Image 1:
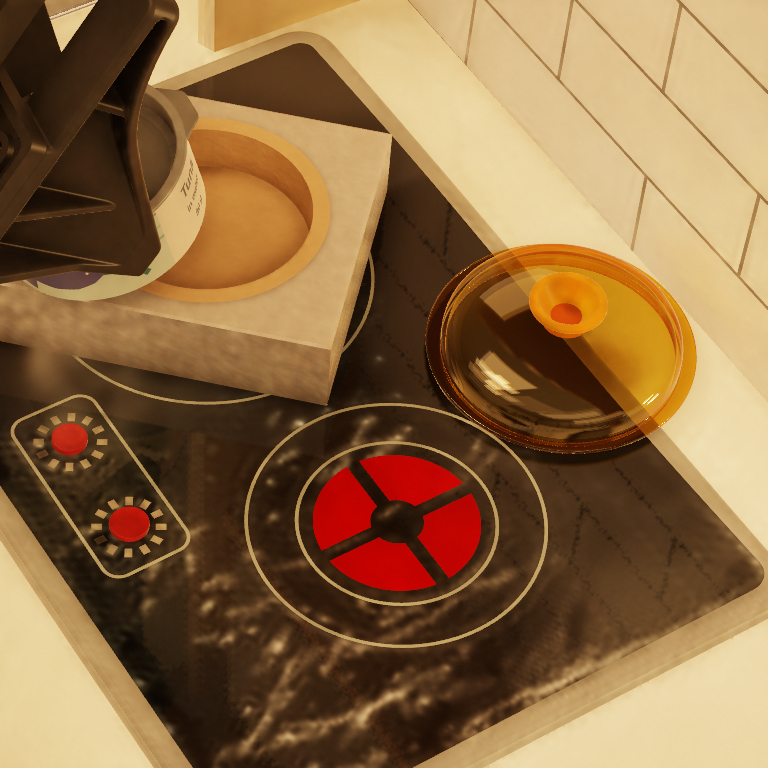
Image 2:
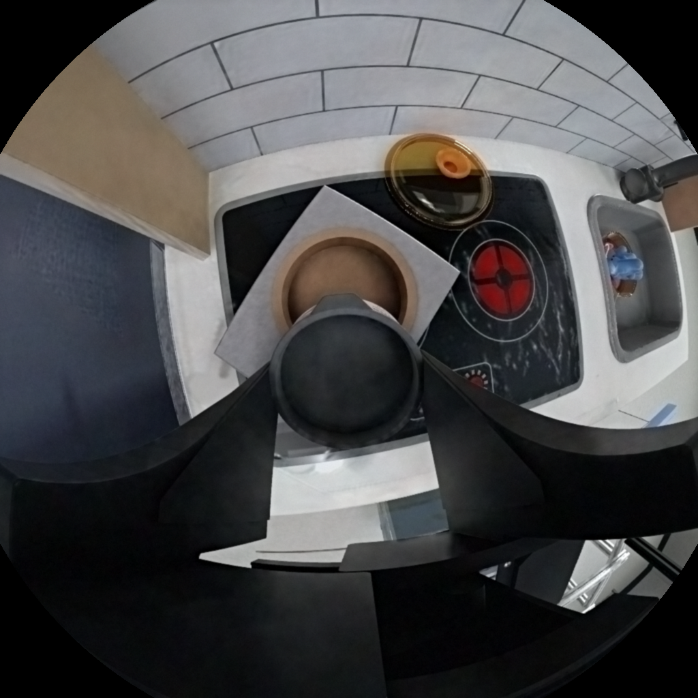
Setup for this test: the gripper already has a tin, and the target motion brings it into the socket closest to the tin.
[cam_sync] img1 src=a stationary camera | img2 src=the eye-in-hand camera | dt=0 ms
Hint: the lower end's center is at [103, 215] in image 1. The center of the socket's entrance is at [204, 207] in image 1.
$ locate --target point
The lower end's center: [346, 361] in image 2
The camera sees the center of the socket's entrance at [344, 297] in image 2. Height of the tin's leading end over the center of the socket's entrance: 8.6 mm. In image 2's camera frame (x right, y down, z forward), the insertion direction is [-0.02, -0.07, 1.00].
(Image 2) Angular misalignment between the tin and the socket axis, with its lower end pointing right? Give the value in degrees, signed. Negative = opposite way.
0
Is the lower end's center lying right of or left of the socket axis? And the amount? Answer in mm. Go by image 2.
Right, 1 mm
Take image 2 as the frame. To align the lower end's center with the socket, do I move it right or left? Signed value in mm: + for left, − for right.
1
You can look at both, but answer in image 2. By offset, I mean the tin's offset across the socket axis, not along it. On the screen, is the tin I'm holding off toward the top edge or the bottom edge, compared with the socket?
bottom
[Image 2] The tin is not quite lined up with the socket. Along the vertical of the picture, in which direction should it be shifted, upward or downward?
Upward
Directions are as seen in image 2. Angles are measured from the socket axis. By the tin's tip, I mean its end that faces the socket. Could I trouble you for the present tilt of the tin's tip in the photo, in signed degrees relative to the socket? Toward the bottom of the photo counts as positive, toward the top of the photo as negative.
-14°
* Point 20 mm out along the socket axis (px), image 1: [205, 163]
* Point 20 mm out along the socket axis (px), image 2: [345, 292]
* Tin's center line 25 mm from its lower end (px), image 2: [347, 383]
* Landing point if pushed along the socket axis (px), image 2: [346, 359]
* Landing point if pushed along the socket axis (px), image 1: [103, 234]
